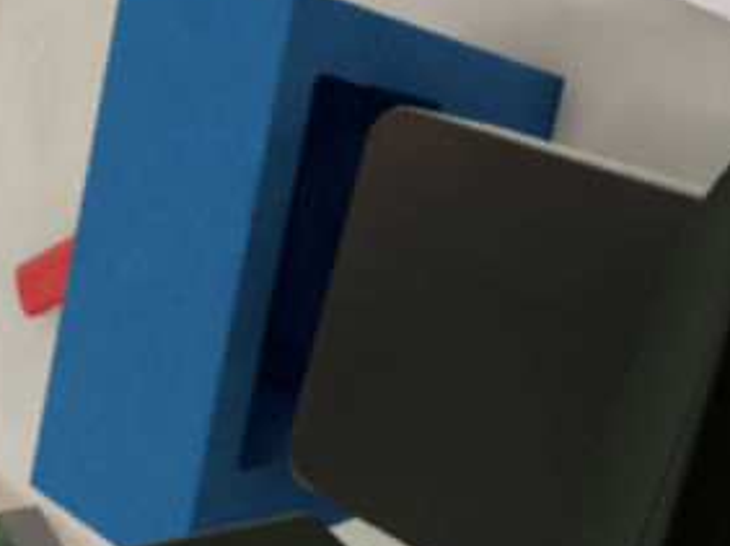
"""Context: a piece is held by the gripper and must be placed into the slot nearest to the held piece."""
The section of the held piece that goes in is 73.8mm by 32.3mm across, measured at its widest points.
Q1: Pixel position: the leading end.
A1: [378, 284]

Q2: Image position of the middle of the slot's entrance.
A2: [348, 273]

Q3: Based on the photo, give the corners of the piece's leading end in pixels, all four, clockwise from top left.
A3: [369, 112], [463, 130], [385, 423], [279, 462]

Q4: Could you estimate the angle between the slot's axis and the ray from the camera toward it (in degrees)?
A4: 47

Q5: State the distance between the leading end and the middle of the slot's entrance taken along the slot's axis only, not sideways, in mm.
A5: 9

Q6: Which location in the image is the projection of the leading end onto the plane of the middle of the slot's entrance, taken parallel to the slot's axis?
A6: [348, 273]

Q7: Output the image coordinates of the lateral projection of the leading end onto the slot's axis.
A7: [378, 285]

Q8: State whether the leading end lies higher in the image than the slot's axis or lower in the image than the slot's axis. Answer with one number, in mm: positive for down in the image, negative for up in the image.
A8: 0

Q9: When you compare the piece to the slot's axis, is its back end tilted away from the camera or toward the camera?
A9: Away

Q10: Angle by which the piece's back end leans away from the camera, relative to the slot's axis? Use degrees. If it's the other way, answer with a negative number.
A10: +8

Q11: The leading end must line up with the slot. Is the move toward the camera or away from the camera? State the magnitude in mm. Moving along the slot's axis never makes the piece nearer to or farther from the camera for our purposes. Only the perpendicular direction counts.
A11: 0 mm

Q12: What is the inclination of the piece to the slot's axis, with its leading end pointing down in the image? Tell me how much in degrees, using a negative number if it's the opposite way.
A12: -1

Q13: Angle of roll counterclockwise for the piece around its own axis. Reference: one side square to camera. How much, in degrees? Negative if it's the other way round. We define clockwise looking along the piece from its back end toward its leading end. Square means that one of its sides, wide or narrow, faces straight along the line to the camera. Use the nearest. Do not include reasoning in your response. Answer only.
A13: +18

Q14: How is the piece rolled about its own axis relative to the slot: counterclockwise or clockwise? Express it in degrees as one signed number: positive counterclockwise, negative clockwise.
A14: 0
